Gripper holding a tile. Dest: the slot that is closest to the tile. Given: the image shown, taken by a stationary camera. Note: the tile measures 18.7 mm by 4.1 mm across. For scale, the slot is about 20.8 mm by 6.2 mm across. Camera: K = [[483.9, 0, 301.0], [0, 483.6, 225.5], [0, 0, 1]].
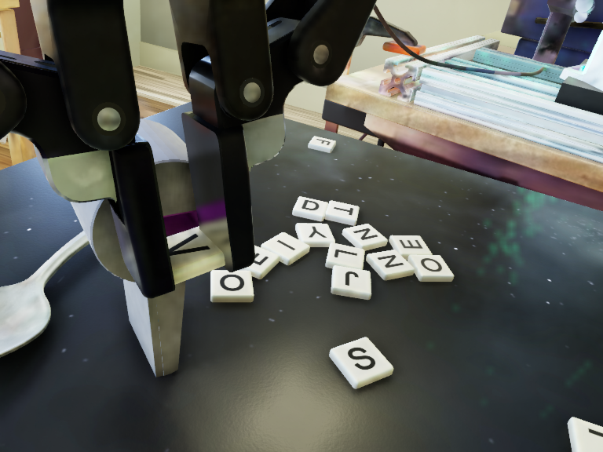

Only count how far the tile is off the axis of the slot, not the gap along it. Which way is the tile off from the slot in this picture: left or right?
left
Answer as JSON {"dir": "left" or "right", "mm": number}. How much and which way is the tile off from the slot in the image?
{"dir": "left", "mm": 1}
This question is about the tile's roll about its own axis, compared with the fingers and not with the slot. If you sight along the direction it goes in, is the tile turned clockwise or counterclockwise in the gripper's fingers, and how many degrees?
Counterclockwise, 3 degrees
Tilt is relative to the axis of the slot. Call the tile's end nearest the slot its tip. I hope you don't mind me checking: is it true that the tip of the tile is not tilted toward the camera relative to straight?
Yes
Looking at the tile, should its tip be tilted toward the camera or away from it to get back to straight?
toward
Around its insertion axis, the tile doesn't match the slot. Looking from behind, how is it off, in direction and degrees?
Counter-clockwise by 9°
